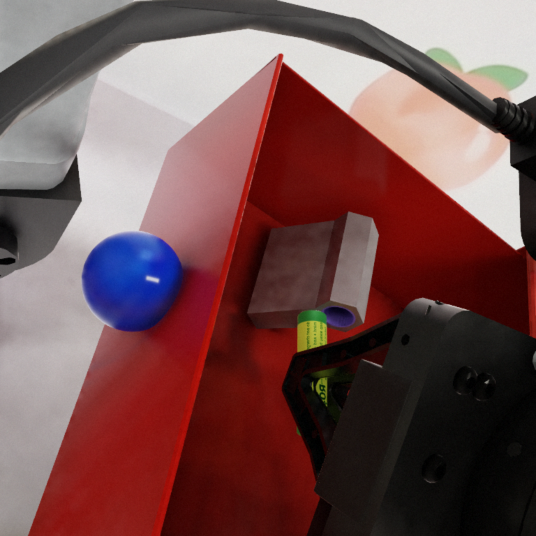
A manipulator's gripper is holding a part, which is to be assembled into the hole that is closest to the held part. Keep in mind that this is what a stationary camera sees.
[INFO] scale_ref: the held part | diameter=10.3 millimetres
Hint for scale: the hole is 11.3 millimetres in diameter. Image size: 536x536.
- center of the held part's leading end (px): (312,312)
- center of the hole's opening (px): (337,316)
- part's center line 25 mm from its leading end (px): (312,379)
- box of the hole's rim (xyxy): [322, 306, 353, 326]
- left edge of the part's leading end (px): (297,312)
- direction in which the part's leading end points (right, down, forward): [0.02, -0.89, 0.46]
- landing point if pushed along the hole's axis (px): (312,308)
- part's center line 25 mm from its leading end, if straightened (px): (298,371)
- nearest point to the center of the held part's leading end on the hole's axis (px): (337,320)

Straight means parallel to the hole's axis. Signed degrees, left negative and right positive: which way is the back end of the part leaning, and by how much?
+11°

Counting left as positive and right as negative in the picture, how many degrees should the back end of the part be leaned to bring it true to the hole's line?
11°

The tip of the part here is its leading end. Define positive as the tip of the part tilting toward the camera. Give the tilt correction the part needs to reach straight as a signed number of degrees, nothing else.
-12

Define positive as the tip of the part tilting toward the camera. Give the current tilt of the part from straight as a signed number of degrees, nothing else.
12

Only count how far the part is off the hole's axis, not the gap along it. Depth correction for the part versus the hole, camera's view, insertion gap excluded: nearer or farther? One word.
farther

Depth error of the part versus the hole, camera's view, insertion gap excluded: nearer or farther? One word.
nearer

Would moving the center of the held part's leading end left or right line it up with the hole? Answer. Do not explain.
right
